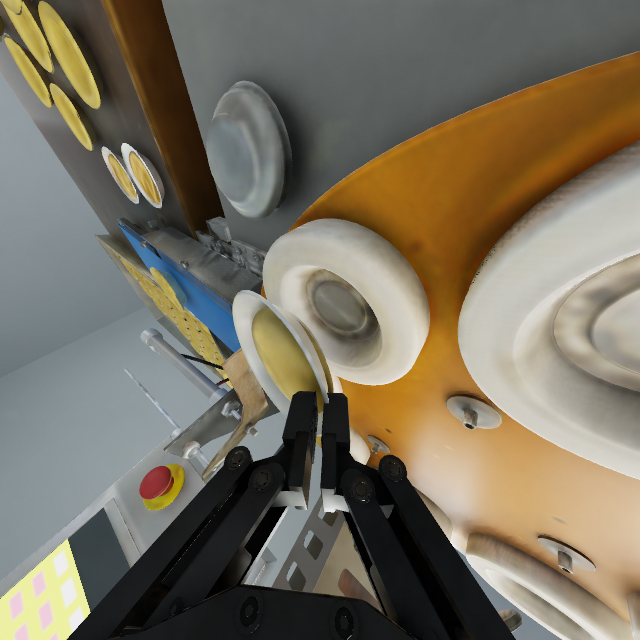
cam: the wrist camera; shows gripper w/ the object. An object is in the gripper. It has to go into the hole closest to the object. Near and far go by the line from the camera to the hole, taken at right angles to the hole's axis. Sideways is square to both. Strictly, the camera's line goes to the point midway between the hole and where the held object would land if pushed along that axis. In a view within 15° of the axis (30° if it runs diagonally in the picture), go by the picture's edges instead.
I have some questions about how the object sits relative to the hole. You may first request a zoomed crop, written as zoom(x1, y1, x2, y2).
zoom(220, 200, 460, 440)
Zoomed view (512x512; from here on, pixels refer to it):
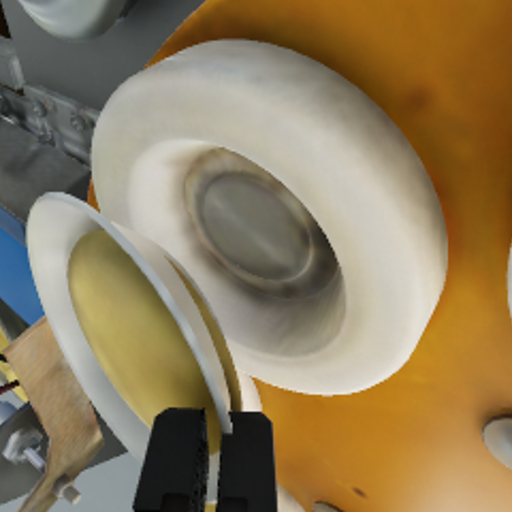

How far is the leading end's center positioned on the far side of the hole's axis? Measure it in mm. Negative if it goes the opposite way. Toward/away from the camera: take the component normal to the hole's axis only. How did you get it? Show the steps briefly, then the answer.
Leading end at (163, 323), hole at (225, 261)
Gap along the axis ≈ 26.5 mm
Pushed straight in, it lands at (227, 261)
Its miss has a component of 1.5 px to the near side
Scale that way ≈ 2.11 px/mm
Offset = 1.5 / 2.11 = 0.7 mm
=> -0.7

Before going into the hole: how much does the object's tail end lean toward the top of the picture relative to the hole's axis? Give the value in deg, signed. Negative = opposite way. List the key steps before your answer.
Leading end at (163, 323)
10 mm back along its center line: (129, 344)
If it were straight, that would be at (134, 351)
The difference has a component of 8.8 px toward the top of the picture
At about 4.37 px/mm, that's 8.8 / 4.37 = 2.0 mm
Its tail end leans asin(2.0 / 10) = 12° that way, so its leading end points toward the bottom of the picture
=> +12
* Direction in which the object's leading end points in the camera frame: [0.72, -0.40, 0.57]
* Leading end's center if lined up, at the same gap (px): (161, 323)
